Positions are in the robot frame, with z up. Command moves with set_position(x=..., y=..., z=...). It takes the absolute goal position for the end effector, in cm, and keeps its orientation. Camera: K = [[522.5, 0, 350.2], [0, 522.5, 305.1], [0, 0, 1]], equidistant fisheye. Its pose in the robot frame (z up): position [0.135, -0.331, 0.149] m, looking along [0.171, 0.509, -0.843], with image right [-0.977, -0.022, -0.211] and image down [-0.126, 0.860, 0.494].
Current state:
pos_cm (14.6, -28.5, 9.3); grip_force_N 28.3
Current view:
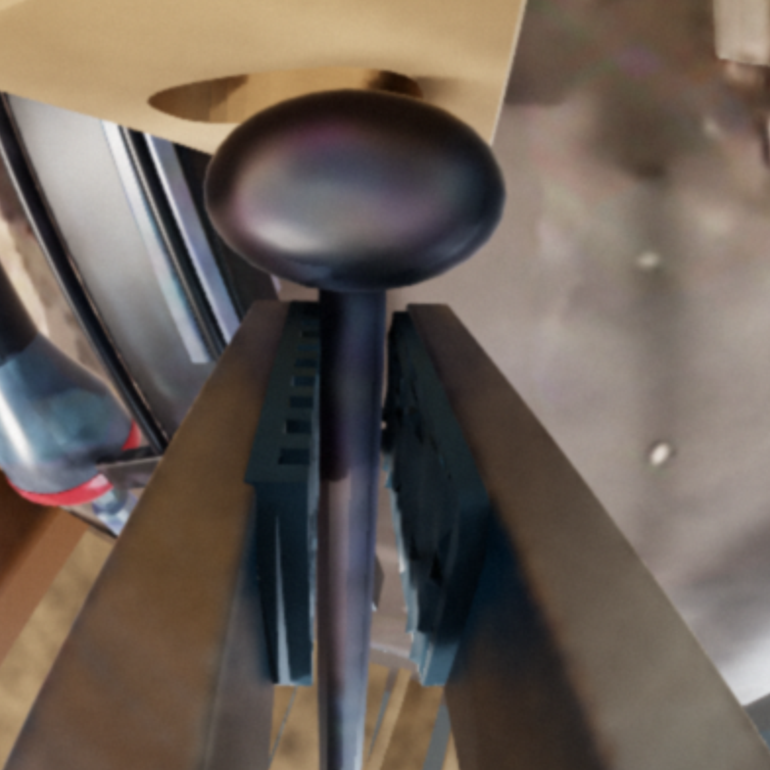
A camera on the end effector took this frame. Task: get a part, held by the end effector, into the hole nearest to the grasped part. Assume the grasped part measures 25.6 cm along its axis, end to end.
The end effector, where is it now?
(14.6, -28.5, 9.3)

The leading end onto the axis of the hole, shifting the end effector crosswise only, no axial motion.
set_position(x=15.7, y=-28.2, z=9.0)

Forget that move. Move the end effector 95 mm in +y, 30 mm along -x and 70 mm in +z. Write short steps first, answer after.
Now at (14.6, -28.5, 9.3)
Move by (-3.0, 9.5, 7.0)
x: 14.6 - 3.0 = 11.6
y: -28.5 + 9.5 = -19.0
z: 9.3 + 7.0 = 16.3
Final answer: set_position(x=11.6, y=-19.0, z=16.3)
